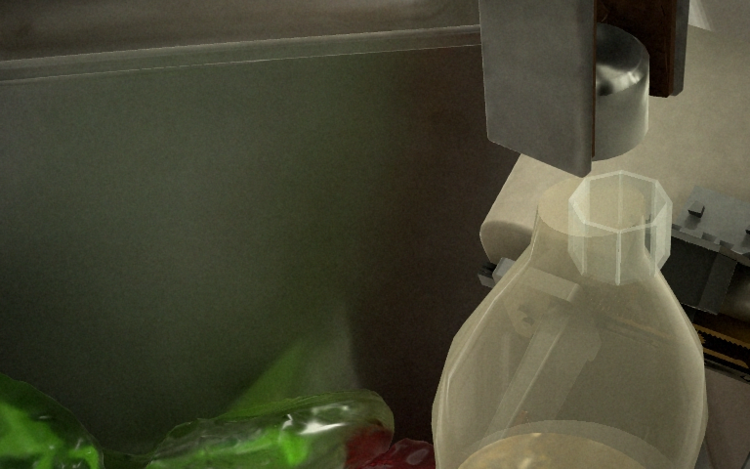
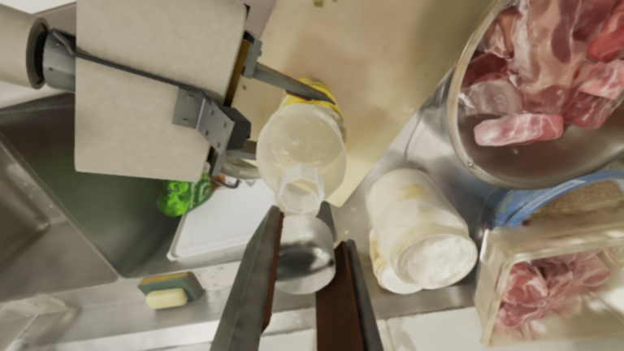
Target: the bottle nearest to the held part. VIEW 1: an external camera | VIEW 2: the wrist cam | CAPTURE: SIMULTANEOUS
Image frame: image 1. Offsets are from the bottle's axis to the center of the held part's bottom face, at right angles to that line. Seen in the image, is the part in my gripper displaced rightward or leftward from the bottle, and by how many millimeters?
Leftward, 9 mm

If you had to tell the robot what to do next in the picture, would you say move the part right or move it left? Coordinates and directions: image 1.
I'd say move it right.
